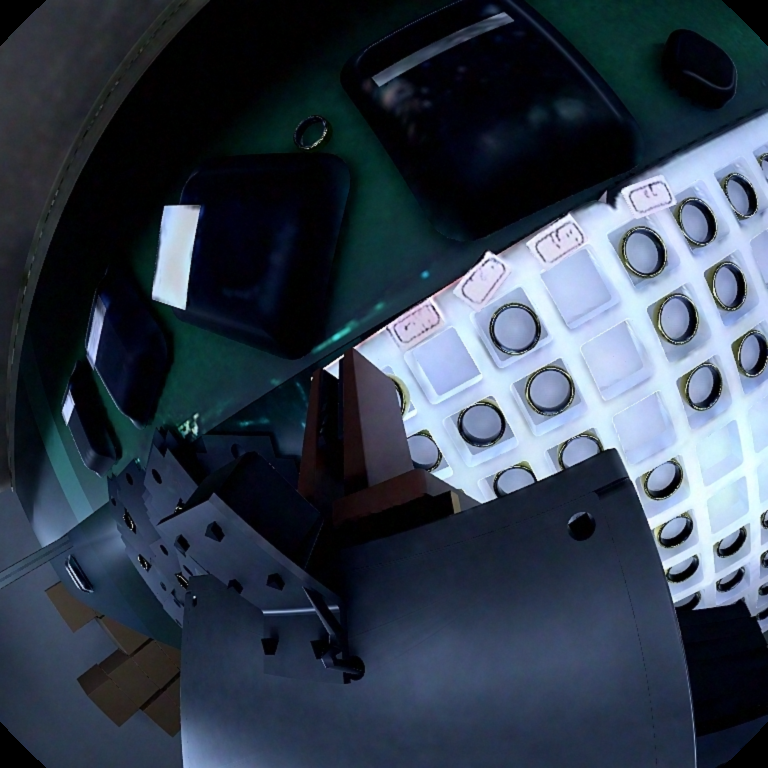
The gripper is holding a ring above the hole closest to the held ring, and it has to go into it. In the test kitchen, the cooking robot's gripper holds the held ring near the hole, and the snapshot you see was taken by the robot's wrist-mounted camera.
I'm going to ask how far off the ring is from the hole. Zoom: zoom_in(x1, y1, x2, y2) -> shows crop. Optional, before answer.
zoom_in(320, 290, 490, 460)
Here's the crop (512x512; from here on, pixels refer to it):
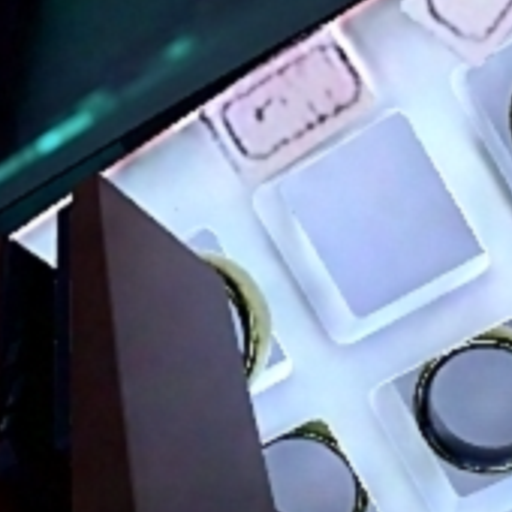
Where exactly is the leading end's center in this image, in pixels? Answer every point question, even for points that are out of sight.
(197, 327)
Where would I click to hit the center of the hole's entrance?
(183, 334)
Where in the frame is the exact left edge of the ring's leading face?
(125, 318)
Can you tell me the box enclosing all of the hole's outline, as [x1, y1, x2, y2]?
[78, 221, 294, 439]
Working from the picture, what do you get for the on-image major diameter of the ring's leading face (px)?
161 px
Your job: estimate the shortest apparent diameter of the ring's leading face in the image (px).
144 px
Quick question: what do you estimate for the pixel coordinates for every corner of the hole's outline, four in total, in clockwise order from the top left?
(78, 300), (206, 221), (294, 370), (161, 439)
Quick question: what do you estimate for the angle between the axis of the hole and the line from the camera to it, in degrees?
27°
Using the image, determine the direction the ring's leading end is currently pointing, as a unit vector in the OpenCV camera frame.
[0.38, -0.15, 0.91]
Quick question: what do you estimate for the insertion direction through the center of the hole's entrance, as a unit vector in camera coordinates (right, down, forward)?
[0.35, -0.23, 0.91]
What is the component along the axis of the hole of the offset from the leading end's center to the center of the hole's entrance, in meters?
0.0143 m
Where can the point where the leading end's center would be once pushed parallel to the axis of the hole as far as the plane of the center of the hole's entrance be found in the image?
(229, 303)
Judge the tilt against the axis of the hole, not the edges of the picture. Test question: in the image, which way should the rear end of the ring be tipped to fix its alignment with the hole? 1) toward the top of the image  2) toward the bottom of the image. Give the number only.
2
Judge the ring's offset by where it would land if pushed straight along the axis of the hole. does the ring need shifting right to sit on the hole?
no
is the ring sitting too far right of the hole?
yes
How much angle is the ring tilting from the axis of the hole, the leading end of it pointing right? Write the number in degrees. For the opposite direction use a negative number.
2
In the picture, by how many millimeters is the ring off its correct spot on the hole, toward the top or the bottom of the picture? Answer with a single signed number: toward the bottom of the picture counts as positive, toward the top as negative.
-6.0 mm
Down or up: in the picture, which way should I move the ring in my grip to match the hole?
down
